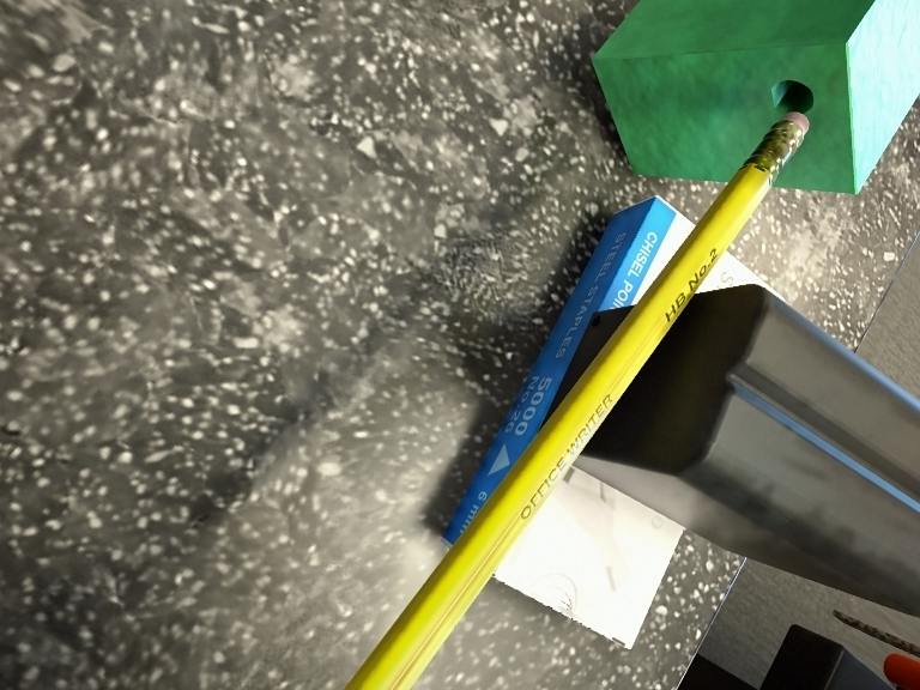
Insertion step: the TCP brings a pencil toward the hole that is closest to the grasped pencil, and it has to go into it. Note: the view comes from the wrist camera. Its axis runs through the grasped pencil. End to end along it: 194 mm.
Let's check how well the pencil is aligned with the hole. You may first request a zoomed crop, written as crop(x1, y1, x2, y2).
crop(710, 20, 920, 230)
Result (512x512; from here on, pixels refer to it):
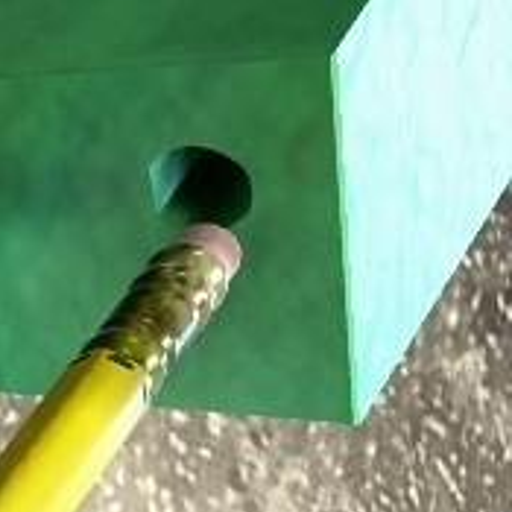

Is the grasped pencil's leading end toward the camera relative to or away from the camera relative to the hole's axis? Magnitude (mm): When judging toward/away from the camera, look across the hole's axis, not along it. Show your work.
Leading end at [208, 249], hole at [196, 191]
Gap along the axis ≈ 5.2 mm
Pushed straight in, it lands at [233, 211]
Its miss has a component of 2.4 px away from the camera
Scale that way ≈ 9.21 px/mm
Offset = 2.4 / 9.21 = 0.3 mm
So: away, 0.3 mm

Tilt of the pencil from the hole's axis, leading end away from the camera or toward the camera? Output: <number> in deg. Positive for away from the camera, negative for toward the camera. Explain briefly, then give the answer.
Leading end at [208, 249]
30 mm back along its center line: [53, 457]
If it were straight, that would be at [51, 481]
The difference has a component of 21.0 px toward the camera
At about 7.65 px/mm, that's 21.0 / 7.65 = 2.7 mm
Its tail end leans asin(2.7 / 30) = 5° that way, so its leading end points away from the camera
So: 5
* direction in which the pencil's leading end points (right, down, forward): [0.62, -0.71, 0.33]
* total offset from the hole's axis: 3.9 mm
